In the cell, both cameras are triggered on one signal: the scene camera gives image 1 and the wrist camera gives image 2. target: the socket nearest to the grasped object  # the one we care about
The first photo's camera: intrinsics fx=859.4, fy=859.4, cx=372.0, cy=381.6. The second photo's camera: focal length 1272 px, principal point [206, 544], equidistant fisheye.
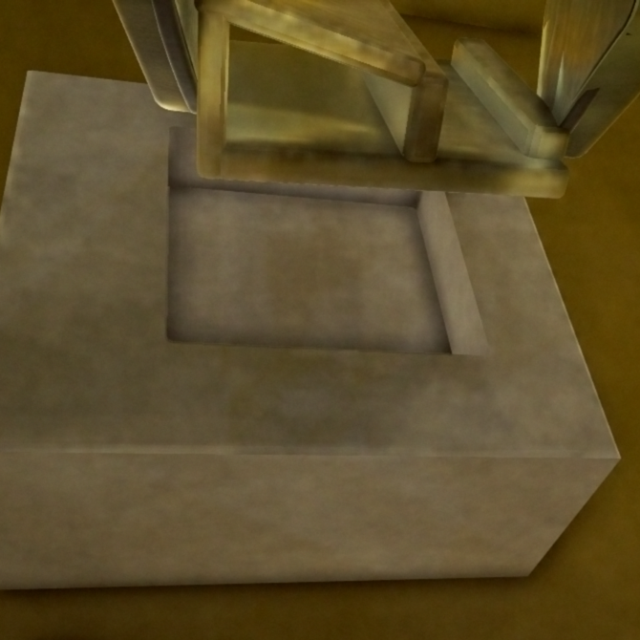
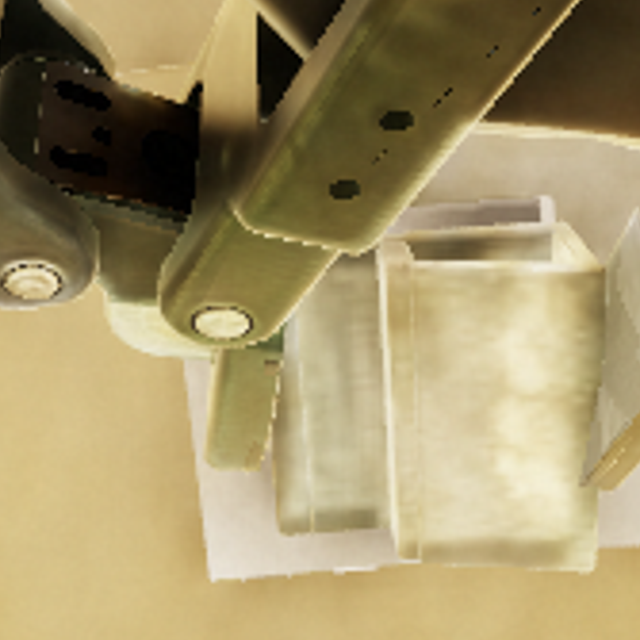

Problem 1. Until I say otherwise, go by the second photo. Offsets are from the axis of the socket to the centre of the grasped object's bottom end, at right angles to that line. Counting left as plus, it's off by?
2.1 mm
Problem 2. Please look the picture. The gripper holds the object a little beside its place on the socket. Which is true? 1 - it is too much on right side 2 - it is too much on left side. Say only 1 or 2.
2
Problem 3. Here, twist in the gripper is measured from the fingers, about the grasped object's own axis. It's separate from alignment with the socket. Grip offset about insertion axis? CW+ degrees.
-10°
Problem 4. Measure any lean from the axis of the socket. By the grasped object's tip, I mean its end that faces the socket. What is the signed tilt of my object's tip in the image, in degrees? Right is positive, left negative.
-5°
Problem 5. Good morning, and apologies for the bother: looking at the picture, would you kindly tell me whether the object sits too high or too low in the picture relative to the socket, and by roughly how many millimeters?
Too low, by 0.9 mm
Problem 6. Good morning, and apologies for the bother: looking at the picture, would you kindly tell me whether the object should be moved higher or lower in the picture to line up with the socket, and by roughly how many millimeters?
Higher, by 0.9 mm
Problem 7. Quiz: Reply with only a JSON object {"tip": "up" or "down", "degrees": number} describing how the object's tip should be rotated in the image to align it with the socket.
{"tip": "down", "degrees": 15}
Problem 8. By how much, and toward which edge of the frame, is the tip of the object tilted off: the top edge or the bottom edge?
15° toward the top edge
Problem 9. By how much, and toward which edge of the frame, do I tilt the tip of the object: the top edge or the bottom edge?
15° toward the bottom edge
